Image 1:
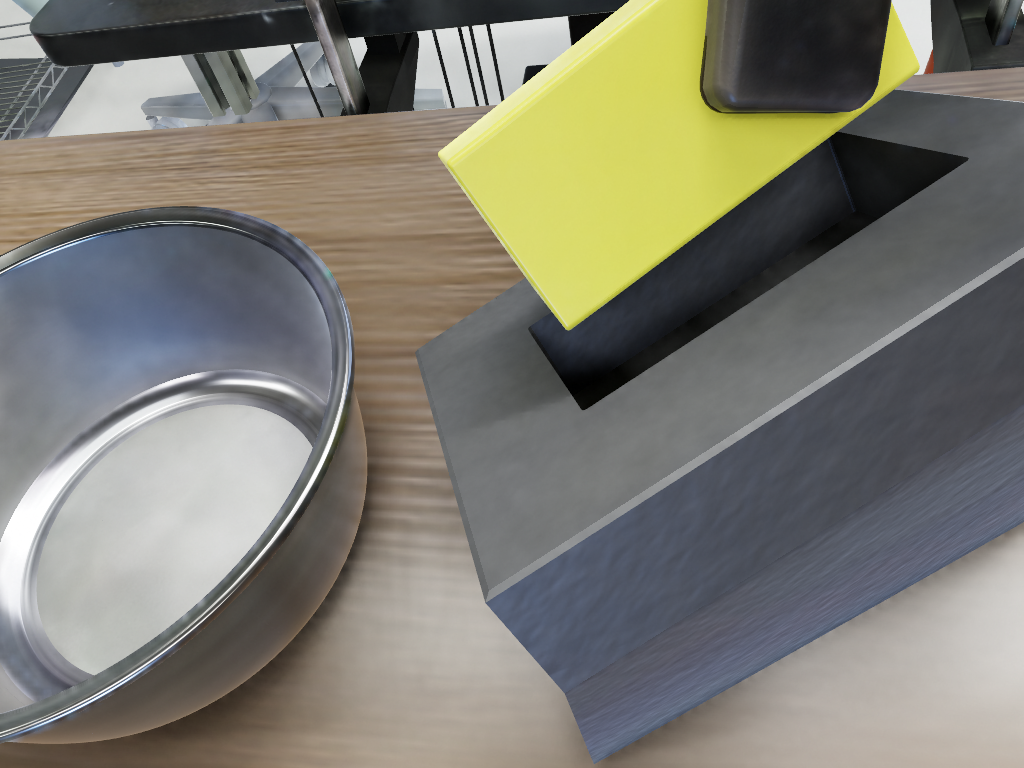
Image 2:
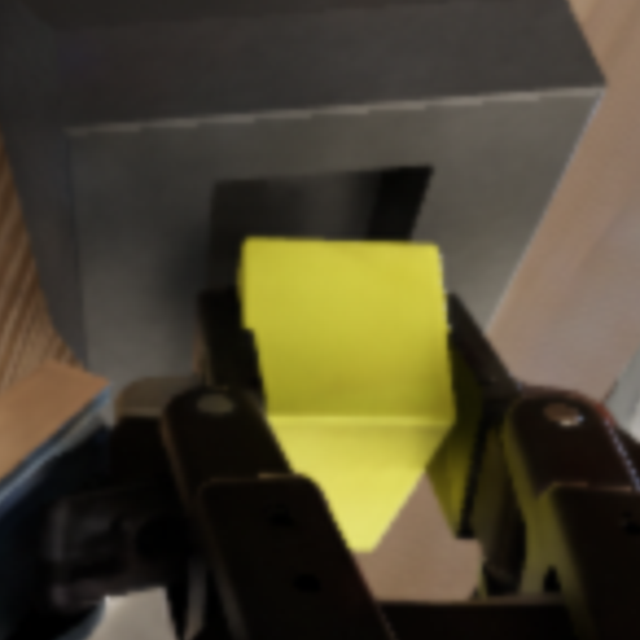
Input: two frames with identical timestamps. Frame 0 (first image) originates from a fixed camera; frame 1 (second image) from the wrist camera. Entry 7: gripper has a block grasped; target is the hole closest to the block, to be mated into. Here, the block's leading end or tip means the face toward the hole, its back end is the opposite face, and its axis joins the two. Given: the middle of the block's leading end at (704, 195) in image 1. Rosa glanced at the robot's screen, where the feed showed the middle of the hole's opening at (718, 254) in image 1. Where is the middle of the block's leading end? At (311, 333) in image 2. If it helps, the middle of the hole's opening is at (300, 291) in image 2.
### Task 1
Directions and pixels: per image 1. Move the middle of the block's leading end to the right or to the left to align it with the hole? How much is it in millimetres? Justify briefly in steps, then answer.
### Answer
Leading end at (704, 195), hole at (718, 254)
Gap along the axis ≈ 10.1 mm
Pushed straight in, it lands at (728, 248)
Its miss has a component of 11.6 px to the right
Scale that way ≈ 6.47 px/mm
Offset = 11.6 / 6.47 = 1.8 mm
So: 1.8 mm left
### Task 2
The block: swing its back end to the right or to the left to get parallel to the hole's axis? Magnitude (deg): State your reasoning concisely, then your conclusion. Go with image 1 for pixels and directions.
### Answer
Leading end at (704, 195)
20 mm back along its center line: (636, 84)
If it were straight, that would be at (650, 78)
The difference has a component of 14.3 px to the left
At about 7.23 px/mm, that's 14.3 / 7.23 = 2.0 mm
Its back end leans asin(2.0 / 20) = 6° that way, so its leading end points to the right
So: 6° right
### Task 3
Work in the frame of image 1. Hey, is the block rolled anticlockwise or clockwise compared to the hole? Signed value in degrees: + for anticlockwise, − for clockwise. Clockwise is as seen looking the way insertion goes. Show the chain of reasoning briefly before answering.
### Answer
Across its leading end, its midline runs from (550, 310) to (864, 76)
Matched to the hole, that would run from (550, 310) to (863, 76)
So it's rolled about 1° clockwise
So: -1
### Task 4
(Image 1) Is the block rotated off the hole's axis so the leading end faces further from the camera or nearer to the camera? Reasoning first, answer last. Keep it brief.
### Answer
Leading end at (704, 195)
20 mm back along its center line: (636, 84)
If it were straight, that would be at (650, 78)
The difference has a component of 3.4 px further from the camera
At about 1.69 px/mm, that's 3.4 / 1.69 = 2.0 mm
Its back end leans asin(2.0 / 20) = 6° that way, so its leading end points nearer to the camera
So: nearer
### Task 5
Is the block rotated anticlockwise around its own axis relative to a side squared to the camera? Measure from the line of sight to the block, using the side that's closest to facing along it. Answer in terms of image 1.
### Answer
yes
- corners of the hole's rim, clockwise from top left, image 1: (526, 328), (826, 129), (972, 157), (582, 411)
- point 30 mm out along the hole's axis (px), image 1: (639, 86)
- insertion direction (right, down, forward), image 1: [0.51, 0.73, 0.46]
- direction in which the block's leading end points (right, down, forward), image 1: [0.58, 0.74, 0.34]
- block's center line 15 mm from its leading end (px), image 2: (316, 412)
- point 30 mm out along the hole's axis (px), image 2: (333, 441)
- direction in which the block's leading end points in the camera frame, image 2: [0.02, -0.87, 0.49]
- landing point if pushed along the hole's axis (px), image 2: (300, 285)
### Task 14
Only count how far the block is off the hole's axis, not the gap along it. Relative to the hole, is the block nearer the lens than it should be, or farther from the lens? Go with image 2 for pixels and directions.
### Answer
Nearer
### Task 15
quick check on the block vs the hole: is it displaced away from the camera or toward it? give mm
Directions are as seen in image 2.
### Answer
toward the camera, 1.9 mm
